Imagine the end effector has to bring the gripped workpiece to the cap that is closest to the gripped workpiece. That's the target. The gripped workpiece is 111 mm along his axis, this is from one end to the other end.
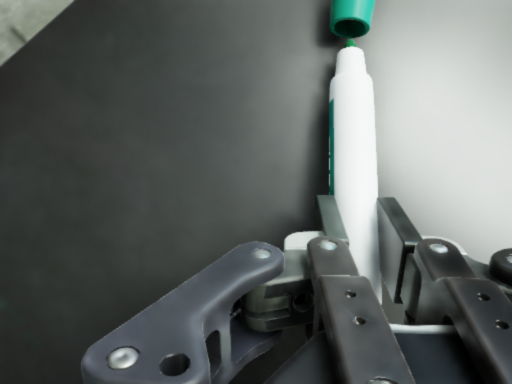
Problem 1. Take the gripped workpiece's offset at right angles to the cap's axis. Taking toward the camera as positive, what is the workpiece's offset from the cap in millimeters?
-5.1 mm
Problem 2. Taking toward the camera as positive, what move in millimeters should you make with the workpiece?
5.1 mm
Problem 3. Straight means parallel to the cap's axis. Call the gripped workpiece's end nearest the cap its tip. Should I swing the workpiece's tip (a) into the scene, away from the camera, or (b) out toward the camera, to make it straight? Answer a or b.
b
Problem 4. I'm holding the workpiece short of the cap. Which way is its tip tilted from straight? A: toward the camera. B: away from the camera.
B
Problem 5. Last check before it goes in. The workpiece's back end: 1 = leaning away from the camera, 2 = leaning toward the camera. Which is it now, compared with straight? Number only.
2
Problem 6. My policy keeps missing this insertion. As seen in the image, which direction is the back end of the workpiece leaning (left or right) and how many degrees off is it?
Right, 8 degrees
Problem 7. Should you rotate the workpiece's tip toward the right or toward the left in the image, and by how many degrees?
Toward the right, 8°
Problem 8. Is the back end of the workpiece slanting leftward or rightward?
It slants rightward.
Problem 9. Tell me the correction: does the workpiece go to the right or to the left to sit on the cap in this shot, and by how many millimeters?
To the left, 0.9 millimeters
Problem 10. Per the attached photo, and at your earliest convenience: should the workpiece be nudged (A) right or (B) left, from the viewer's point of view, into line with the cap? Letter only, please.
B
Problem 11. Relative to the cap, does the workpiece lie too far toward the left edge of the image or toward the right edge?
It lies too far toward the right edge.
